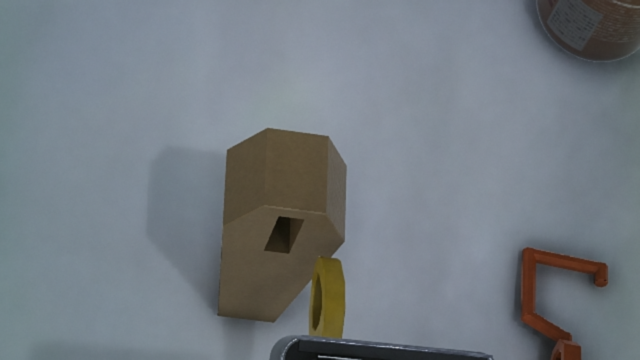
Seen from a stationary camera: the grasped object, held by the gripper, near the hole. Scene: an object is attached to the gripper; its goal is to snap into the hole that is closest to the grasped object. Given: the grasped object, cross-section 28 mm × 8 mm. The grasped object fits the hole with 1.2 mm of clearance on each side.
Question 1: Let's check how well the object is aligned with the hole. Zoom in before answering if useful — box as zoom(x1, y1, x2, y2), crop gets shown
zoom(230, 160, 430, 360)
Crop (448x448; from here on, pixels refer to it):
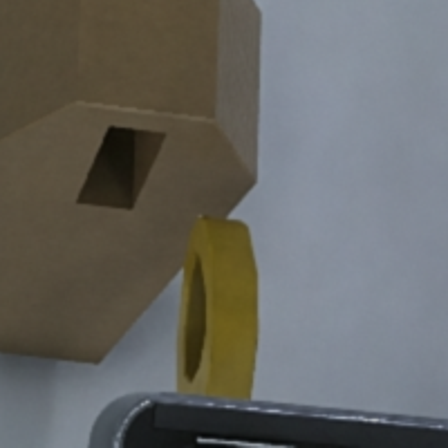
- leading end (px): (216, 225)
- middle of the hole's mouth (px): (120, 168)
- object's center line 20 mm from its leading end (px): (216, 324)
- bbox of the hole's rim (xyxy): [75, 125, 167, 210]
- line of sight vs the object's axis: 60°
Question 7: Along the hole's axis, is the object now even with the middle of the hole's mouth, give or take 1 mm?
no
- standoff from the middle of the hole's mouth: 10 mm
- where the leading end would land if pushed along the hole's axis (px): (217, 177)
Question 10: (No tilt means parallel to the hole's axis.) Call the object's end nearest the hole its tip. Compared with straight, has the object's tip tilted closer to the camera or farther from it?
Farther from the camera.
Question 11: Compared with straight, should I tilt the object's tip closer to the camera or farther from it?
Closer to the camera.
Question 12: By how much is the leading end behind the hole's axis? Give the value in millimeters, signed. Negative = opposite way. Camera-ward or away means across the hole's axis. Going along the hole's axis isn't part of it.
2
